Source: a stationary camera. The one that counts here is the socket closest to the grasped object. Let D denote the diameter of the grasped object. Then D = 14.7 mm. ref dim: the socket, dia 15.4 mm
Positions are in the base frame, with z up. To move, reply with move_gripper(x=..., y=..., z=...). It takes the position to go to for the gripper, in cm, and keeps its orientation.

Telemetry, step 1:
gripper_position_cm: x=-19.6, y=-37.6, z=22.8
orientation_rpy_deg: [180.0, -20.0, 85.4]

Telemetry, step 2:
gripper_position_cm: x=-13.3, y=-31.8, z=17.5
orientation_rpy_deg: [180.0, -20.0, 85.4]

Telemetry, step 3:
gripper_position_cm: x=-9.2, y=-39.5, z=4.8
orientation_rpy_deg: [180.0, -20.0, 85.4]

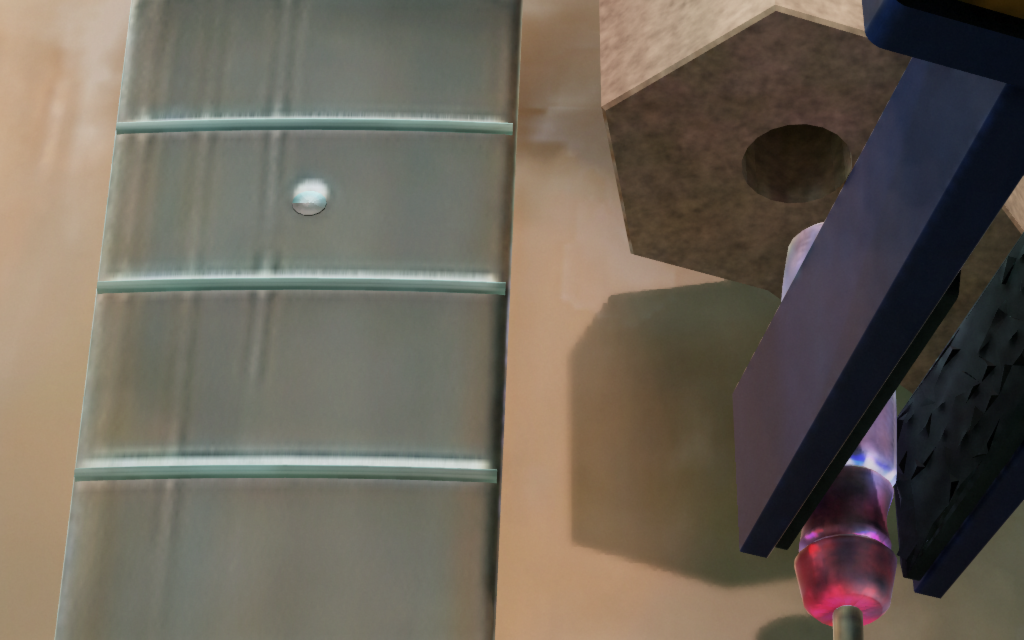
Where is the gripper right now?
x=-9.2, y=-39.5, z=4.8

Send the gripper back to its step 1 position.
move_gripper(x=-19.6, y=-37.6, z=22.8)

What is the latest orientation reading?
[180.0, -20.0, 85.4]
